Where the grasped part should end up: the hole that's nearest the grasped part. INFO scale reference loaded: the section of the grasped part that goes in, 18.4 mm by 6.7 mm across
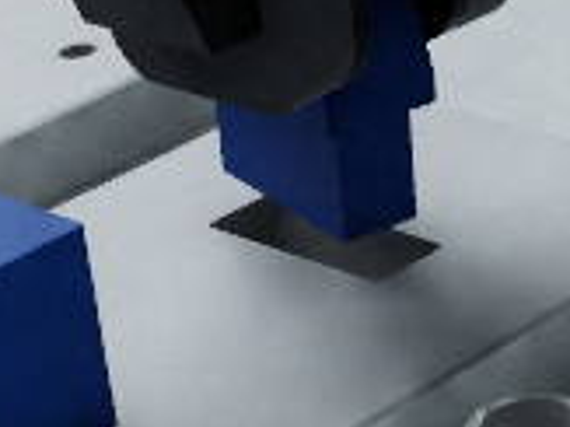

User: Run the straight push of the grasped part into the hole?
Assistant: Not yet. Roll the grasped part 13.8° anticlockwise, as seen from its rear end. Then push it straight in.

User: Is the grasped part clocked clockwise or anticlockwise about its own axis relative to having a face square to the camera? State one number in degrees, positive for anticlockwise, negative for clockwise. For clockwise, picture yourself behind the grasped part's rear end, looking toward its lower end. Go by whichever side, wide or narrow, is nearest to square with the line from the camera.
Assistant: 30.1

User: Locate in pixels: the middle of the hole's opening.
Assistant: (323, 233)

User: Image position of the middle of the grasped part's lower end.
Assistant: (317, 192)

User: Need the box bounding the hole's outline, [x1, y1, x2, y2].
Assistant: [207, 191, 444, 279]

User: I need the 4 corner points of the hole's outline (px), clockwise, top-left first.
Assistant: (207, 225), (271, 191), (444, 242), (379, 279)

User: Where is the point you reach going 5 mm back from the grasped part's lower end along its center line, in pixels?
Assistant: (311, 134)

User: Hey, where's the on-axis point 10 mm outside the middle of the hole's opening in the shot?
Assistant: (309, 117)

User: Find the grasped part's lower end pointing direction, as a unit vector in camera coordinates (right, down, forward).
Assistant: [0.12, 0.83, 0.54]

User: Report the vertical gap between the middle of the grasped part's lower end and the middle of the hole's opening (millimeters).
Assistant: 3.7 mm

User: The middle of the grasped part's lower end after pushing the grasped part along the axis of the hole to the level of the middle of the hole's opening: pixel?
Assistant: (322, 235)

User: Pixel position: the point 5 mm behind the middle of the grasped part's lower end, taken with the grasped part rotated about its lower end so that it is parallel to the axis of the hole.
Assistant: (310, 134)
